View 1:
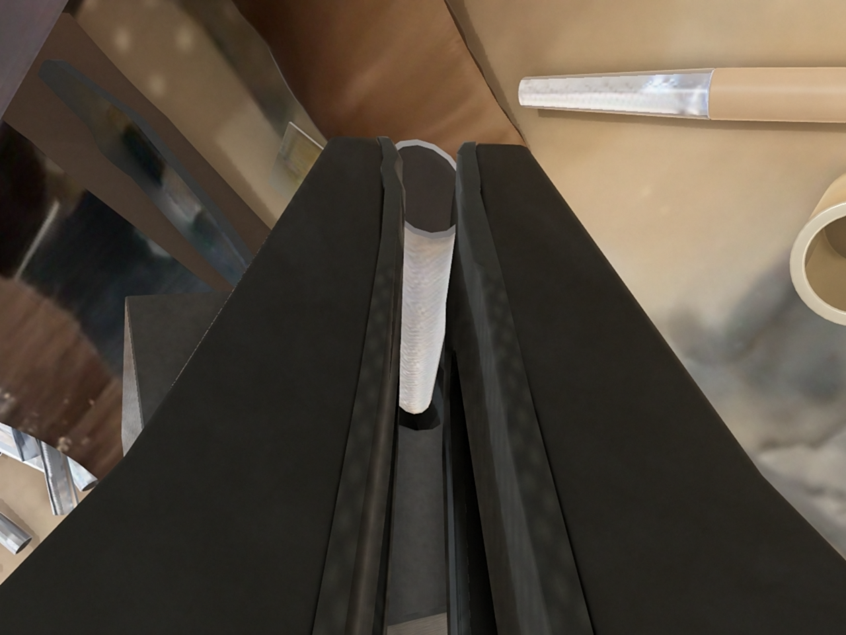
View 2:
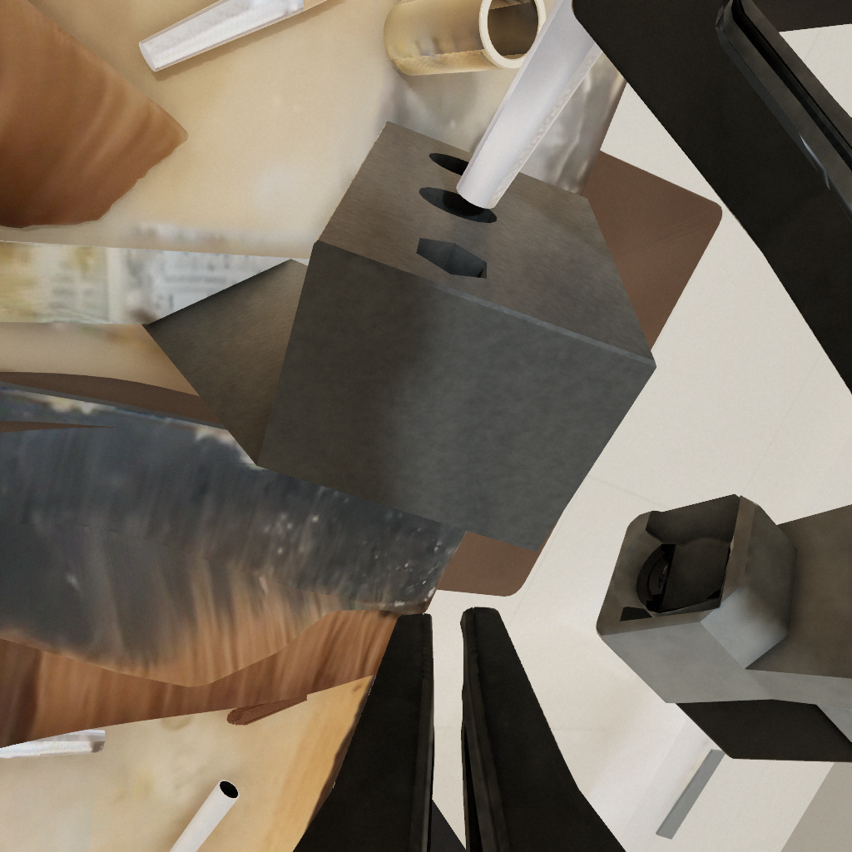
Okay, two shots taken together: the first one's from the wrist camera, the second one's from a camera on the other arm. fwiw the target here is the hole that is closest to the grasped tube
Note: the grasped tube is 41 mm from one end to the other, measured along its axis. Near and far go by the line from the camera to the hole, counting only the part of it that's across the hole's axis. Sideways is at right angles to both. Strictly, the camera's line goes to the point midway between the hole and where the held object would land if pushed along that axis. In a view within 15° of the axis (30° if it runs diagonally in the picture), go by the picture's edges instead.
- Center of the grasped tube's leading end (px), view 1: (410, 388)
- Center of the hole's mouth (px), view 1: (409, 384)
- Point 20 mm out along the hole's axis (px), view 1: (465, 281)
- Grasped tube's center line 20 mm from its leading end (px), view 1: (415, 315)
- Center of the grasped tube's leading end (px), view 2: (475, 196)
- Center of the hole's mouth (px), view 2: (458, 204)
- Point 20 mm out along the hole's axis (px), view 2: (511, 62)
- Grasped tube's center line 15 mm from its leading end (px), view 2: (529, 108)
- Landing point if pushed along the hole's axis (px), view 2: (469, 211)
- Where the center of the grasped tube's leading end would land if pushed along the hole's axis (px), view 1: (405, 398)
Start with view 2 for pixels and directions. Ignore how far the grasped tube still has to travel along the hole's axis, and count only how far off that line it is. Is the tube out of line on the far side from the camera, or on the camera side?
On the camera side, 0.9 mm.
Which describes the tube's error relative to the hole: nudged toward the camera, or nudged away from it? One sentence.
It's nudged toward the camera.
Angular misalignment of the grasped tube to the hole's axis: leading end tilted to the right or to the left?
Left
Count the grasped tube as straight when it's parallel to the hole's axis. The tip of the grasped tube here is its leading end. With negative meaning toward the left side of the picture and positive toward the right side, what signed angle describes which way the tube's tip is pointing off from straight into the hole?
-9°
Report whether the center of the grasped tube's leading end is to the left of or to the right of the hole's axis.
Right
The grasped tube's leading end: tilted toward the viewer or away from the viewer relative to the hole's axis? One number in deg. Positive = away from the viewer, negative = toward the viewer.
17
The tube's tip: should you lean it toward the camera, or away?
toward
